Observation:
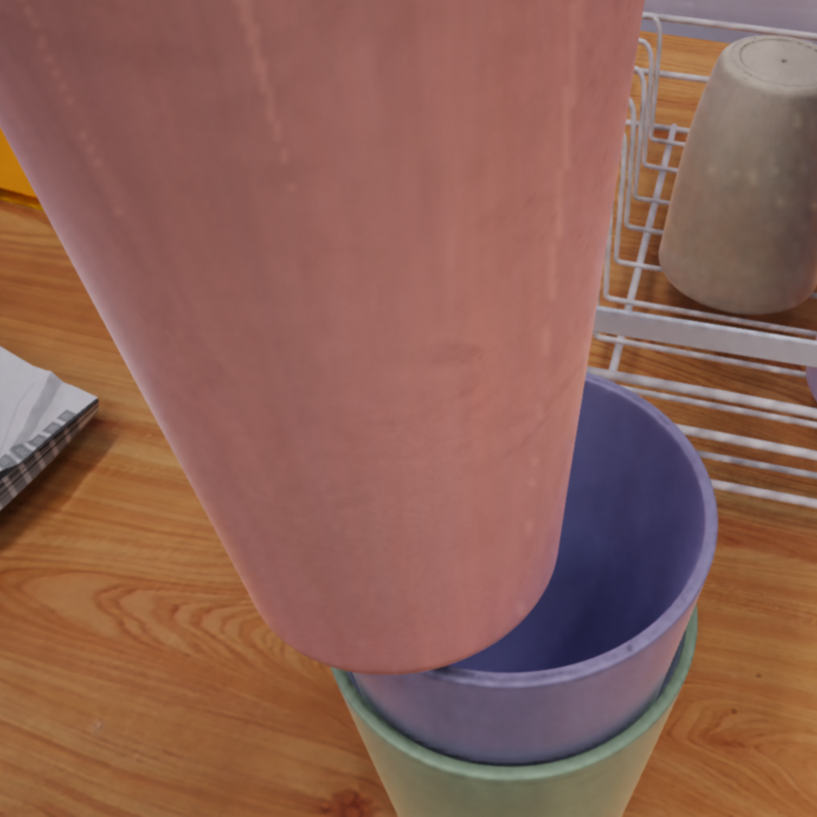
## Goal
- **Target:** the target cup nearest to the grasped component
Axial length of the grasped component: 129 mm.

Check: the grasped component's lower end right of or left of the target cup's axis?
Left

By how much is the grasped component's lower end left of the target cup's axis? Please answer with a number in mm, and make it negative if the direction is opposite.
22

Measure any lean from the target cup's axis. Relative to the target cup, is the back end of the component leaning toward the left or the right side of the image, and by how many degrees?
Toward the left side, 2 degrees

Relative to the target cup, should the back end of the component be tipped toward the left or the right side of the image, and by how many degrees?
Toward the right side, 2 degrees

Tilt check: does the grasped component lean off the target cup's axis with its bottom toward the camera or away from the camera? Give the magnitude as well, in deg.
Toward, 3°

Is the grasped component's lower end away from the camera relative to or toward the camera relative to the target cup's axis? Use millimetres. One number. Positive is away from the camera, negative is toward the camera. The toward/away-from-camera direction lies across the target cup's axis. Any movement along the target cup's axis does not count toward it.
-13

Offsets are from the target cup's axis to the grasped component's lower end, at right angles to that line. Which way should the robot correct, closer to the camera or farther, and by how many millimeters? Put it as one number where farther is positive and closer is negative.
+13 mm

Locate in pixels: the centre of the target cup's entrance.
(512, 500)

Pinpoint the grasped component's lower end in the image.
(405, 549)

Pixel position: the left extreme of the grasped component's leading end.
(252, 562)

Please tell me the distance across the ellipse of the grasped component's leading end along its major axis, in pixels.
308 px

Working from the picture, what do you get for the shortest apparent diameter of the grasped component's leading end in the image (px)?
231 px

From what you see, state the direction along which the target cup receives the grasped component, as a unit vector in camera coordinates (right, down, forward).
[-0.03, 0.71, 0.70]

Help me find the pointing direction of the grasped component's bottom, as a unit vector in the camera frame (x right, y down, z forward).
[0.01, 0.75, 0.66]

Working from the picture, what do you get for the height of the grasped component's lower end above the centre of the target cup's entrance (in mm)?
3 mm

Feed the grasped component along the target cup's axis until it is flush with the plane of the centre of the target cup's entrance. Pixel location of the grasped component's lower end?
(406, 558)

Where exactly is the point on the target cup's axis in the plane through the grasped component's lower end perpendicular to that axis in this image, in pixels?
(512, 491)

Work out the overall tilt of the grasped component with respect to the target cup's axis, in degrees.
4°
